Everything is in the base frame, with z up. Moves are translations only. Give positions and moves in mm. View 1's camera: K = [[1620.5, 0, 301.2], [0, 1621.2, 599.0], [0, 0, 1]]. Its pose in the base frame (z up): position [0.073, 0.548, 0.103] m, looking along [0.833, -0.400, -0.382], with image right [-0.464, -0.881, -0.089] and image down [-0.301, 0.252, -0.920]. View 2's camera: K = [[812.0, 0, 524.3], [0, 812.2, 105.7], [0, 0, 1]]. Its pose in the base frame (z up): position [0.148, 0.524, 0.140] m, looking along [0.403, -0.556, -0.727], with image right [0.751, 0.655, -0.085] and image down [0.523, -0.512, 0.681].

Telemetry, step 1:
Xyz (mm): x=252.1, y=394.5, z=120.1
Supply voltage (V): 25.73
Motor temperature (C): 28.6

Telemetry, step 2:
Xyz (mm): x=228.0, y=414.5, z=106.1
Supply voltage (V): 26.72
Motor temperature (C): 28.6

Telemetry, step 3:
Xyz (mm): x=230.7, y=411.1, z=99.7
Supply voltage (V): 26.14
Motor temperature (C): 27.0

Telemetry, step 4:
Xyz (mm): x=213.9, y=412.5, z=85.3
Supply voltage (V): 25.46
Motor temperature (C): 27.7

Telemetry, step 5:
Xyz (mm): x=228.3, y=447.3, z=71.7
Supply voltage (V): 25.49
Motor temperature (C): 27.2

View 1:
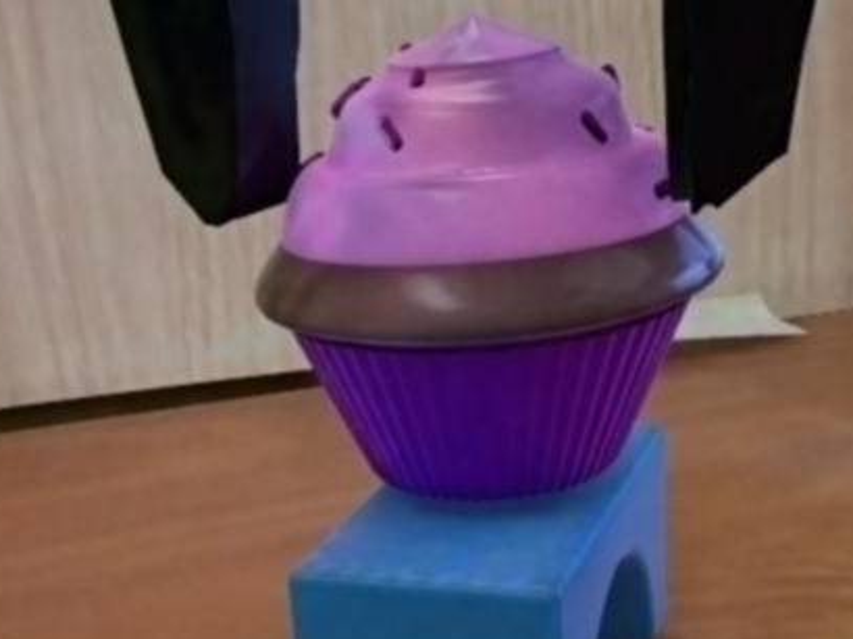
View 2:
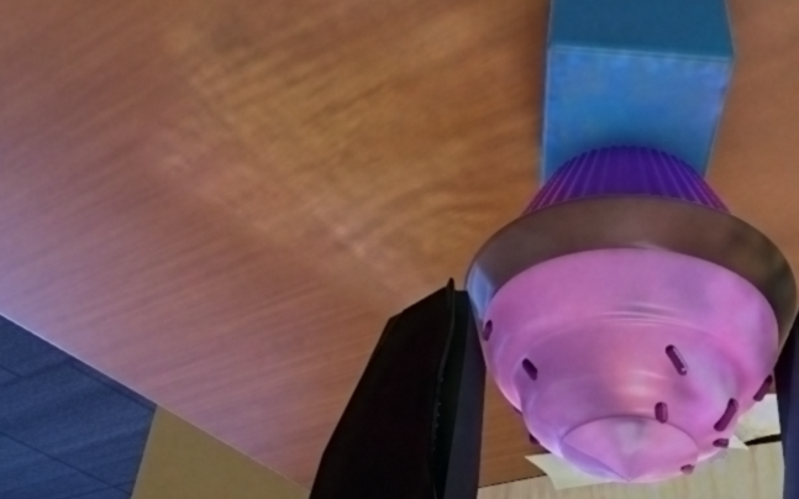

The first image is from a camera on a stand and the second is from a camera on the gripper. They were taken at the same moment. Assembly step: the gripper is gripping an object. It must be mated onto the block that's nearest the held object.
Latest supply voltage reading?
25.49 V
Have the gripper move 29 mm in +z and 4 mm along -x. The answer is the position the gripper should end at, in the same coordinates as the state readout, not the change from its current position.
x=224.3, y=447.3, z=100.7
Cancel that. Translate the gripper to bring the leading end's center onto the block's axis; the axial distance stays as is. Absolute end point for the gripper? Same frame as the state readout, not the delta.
x=225.3, y=449.7, z=71.7
